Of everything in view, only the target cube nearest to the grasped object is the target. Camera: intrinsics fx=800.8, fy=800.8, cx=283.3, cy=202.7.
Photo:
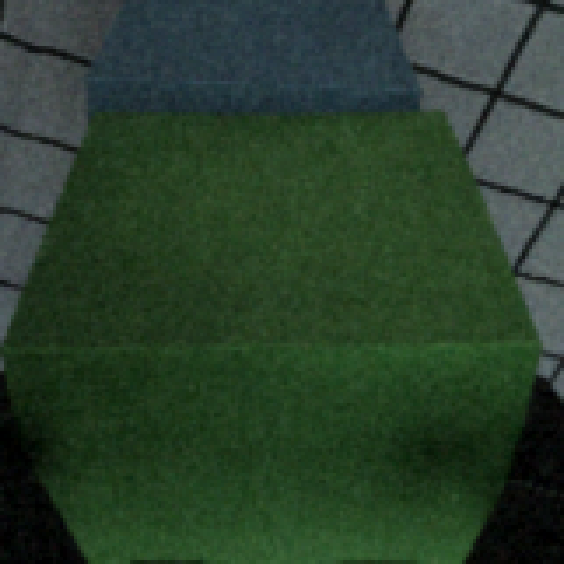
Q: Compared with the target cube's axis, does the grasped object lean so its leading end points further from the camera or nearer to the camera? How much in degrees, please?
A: Nearer, 1 degree
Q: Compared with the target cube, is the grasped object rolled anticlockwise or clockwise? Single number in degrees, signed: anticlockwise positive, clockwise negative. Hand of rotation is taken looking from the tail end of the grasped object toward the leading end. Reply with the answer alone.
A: 2
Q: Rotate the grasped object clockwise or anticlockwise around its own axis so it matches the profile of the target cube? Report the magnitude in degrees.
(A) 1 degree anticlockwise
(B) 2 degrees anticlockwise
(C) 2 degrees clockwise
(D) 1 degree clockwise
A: C
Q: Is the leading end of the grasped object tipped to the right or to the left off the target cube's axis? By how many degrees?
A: 0 degrees
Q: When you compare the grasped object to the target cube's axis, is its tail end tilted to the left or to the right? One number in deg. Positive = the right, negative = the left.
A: 0
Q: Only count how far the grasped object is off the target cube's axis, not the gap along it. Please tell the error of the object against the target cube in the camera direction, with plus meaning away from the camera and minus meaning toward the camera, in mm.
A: +3 mm
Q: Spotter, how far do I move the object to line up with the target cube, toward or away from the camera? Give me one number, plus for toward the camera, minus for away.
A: +3 mm
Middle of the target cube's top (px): x=249, y=230
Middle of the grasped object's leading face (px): x=270, y=247
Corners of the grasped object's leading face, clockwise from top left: x=92, y=108, x=445, y=107, x=414, y=359, x=126, y=362
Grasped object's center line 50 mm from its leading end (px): x=272, y=413
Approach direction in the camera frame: [-0.02, -0.52, 0.85]
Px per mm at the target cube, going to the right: 4.4
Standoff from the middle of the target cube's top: 2 mm
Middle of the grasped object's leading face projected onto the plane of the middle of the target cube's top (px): x=270, y=242
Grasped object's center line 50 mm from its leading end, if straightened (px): x=271, y=409
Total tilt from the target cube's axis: 1 degree
